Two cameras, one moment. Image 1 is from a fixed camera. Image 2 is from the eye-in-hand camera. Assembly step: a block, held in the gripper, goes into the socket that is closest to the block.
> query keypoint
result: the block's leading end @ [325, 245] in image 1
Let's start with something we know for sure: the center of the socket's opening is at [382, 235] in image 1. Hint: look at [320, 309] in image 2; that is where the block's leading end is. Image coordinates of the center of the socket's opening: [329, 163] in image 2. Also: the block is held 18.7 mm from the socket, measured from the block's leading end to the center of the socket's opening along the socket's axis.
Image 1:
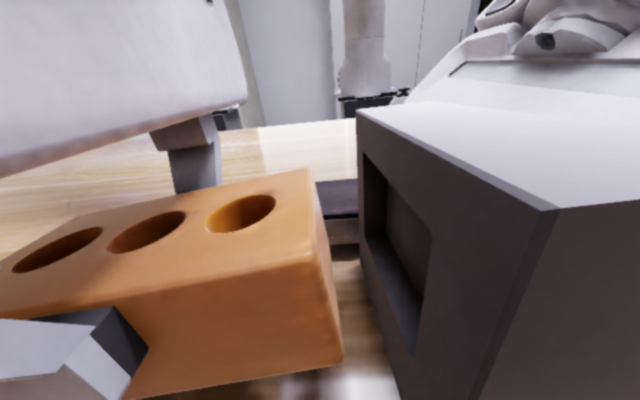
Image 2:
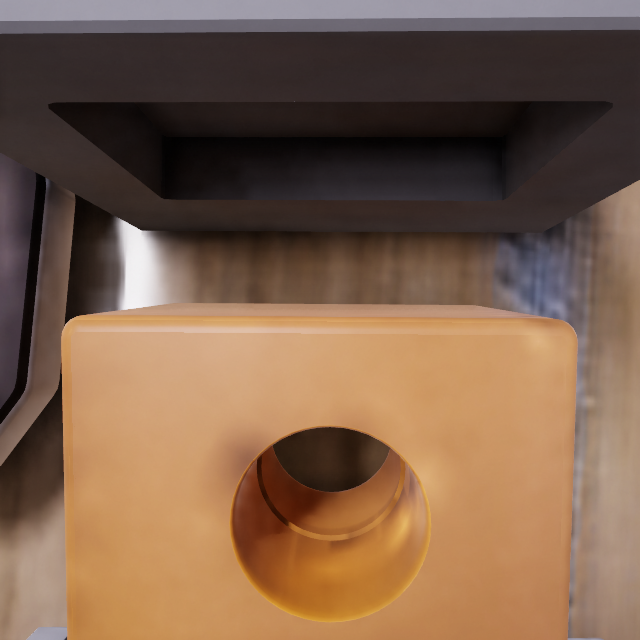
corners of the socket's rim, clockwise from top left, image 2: [41, 102], [619, 101], [503, 200], [163, 199]
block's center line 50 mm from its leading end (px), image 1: [181, 273]
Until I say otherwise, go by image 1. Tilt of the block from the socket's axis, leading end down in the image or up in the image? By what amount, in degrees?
up, 4 deg
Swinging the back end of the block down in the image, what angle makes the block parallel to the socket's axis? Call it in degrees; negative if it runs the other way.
-4
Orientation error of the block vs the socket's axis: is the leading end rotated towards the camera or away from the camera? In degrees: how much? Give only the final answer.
towards, 3 deg
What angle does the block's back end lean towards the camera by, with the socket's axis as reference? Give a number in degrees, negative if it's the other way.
-3
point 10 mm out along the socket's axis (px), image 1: [351, 238]
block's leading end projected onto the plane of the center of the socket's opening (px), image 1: [381, 239]
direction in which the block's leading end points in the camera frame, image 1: [0.98, -0.20, -0.05]
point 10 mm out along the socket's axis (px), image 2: [328, 240]
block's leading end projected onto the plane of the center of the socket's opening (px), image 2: [322, 168]
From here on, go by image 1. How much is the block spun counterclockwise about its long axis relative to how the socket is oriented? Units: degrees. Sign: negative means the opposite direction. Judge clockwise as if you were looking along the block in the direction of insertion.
-1
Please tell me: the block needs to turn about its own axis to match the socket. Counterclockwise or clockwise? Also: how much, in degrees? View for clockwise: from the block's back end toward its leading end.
counterclockwise, 1 deg
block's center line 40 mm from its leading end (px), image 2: [319, 602]
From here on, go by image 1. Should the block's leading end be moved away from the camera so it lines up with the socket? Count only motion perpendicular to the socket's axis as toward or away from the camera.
no
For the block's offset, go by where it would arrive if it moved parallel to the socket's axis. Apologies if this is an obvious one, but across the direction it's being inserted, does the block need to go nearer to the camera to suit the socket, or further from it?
nearer
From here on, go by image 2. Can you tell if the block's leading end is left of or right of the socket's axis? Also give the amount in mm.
left, 0.9 mm
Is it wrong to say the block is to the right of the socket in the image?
Yes
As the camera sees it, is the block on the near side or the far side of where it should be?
the far side
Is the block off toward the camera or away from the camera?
away from the camera
